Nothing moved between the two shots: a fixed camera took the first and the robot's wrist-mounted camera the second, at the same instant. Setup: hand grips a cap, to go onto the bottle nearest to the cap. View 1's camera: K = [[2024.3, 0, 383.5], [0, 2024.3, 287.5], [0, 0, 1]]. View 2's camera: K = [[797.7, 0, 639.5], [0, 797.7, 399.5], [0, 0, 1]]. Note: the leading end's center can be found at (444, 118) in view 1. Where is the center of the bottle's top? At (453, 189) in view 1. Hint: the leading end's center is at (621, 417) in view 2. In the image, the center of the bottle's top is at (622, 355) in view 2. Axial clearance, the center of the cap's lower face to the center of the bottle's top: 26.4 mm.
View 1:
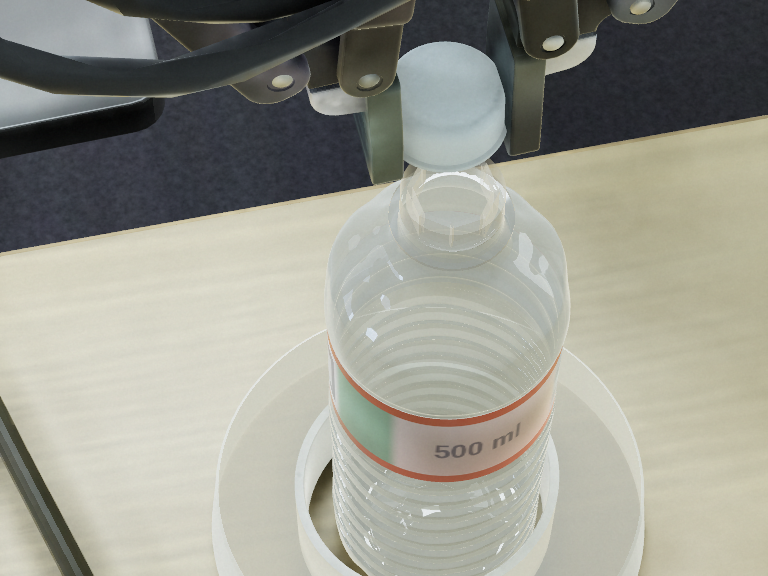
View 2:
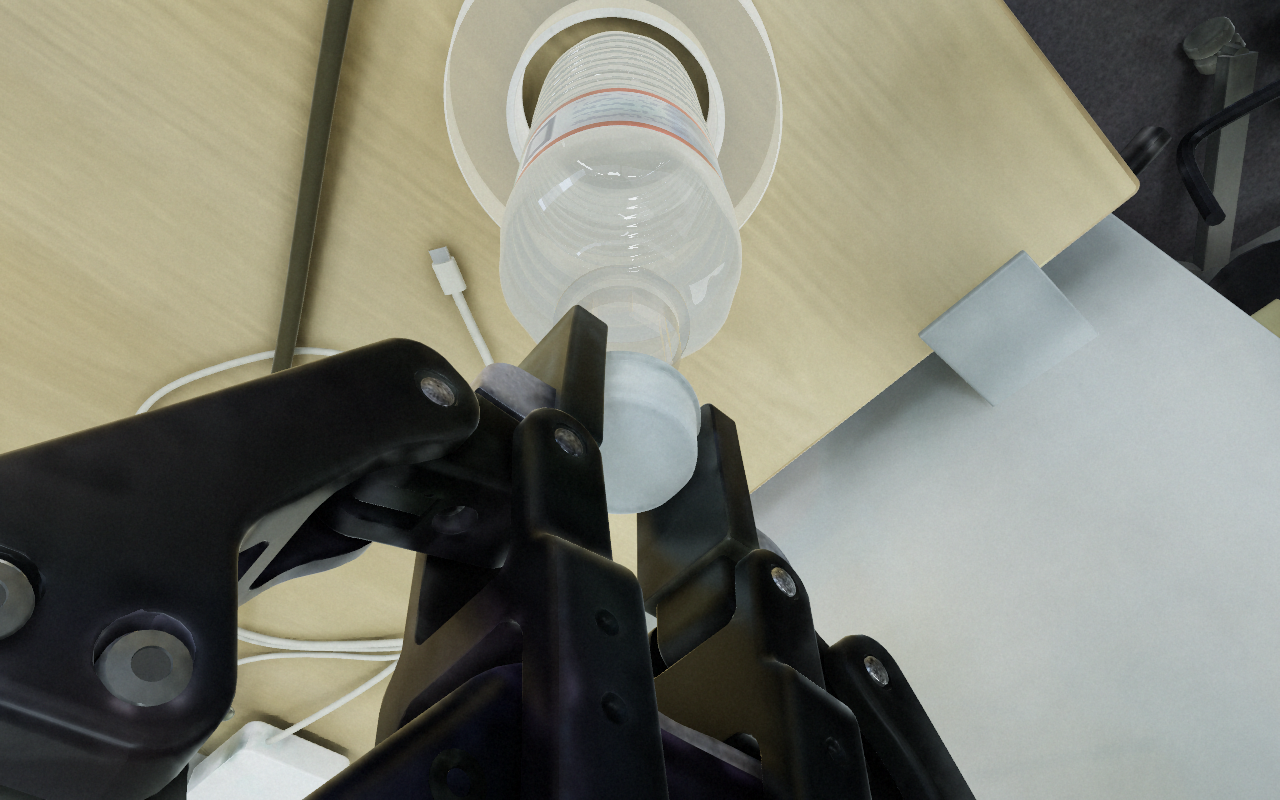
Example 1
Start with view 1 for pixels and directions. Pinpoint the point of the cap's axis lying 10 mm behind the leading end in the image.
(445, 93)

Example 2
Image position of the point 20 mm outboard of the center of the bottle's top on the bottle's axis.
(455, 140)

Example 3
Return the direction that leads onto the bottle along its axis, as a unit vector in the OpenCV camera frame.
[0.00, 0.51, 0.86]

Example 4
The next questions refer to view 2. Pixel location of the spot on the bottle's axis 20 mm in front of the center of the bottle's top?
(622, 410)

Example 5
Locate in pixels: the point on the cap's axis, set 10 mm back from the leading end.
(619, 452)

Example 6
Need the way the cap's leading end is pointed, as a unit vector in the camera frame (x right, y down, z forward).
[0.01, -0.58, 0.82]

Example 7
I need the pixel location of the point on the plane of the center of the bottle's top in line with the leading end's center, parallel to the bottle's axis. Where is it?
(620, 343)

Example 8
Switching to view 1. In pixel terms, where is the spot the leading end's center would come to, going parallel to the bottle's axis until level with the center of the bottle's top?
(441, 183)

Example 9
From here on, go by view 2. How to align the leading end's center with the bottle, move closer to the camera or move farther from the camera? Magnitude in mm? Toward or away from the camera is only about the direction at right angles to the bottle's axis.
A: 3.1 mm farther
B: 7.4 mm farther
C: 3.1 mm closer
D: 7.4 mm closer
A

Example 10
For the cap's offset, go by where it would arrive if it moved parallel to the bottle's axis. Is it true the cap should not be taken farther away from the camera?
No

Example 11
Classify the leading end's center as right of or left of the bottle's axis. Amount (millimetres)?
left, 0.3 mm

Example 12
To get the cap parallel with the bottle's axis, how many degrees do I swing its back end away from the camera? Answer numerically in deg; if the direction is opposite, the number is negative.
-1

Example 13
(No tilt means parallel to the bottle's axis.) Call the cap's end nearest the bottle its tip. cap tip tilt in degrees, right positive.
2

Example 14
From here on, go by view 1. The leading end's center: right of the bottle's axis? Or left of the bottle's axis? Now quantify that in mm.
left, 2.8 mm

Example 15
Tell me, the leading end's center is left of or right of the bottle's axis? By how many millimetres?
left, 2.8 mm
